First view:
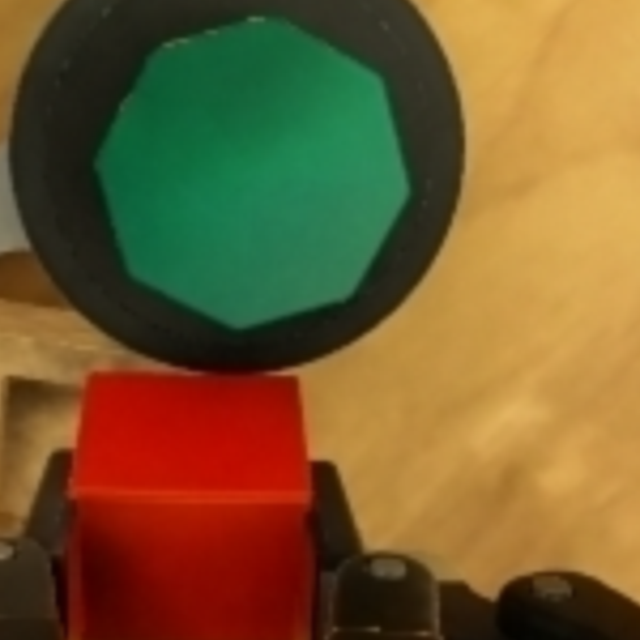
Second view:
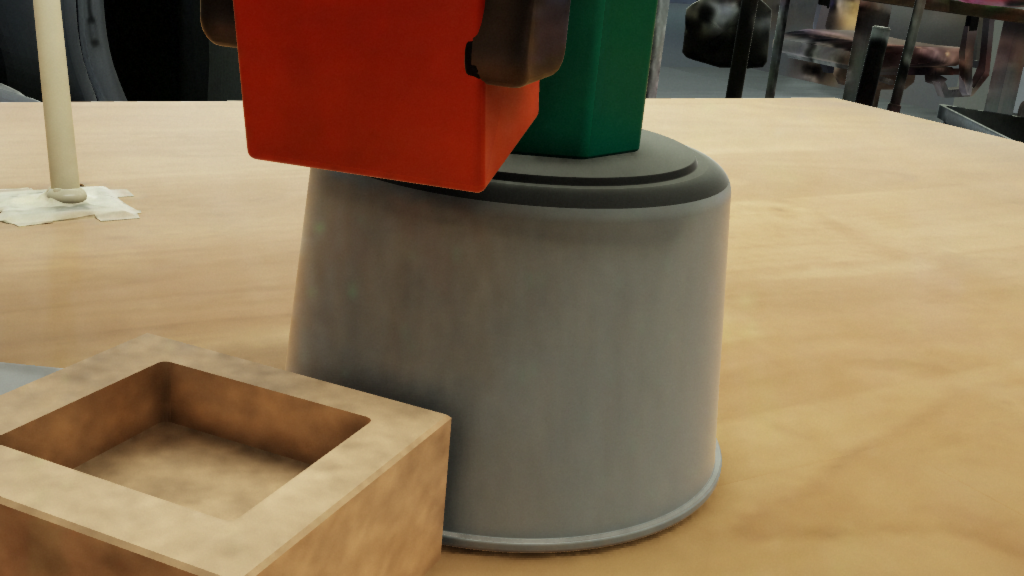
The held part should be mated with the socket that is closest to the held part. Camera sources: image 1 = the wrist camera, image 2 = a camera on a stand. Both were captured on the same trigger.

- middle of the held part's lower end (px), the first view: [192, 447]
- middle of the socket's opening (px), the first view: [89, 469]
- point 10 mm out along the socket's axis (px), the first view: [84, 488]
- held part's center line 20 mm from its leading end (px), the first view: [191, 521]
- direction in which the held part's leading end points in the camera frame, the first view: [-0.10, -0.44, 0.89]
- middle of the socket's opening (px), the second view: [192, 429]
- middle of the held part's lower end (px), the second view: [401, 138]
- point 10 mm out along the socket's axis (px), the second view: [192, 363]
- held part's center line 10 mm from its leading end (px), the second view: [399, 70]
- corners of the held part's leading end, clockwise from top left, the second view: [245, 161], [334, 89], [541, 117], [482, 197]
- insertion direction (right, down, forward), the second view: [-0.09, 0.94, 0.32]
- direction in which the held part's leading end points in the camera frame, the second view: [-0.02, 0.86, 0.51]
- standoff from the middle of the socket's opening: 40.7 mm
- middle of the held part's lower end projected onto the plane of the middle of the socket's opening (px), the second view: [385, 402]
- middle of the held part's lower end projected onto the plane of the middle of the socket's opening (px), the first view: [193, 373]

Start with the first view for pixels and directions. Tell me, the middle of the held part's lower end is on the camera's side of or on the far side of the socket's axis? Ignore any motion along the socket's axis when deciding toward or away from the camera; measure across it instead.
camera's side

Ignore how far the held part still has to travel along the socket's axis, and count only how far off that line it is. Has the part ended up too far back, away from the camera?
No

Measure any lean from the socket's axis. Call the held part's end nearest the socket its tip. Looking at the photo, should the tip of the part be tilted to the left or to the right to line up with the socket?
To the right.

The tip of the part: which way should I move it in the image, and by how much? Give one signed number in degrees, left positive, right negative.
-2°

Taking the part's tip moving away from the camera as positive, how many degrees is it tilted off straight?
-13°

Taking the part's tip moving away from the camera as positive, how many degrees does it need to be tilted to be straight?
13°

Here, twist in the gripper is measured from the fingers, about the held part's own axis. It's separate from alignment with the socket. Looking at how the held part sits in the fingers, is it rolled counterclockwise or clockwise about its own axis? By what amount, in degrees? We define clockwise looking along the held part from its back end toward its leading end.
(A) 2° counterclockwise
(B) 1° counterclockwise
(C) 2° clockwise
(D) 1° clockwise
A

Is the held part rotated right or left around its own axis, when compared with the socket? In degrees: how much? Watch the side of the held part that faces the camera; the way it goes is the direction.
8° left

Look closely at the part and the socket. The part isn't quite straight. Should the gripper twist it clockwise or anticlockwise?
clockwise
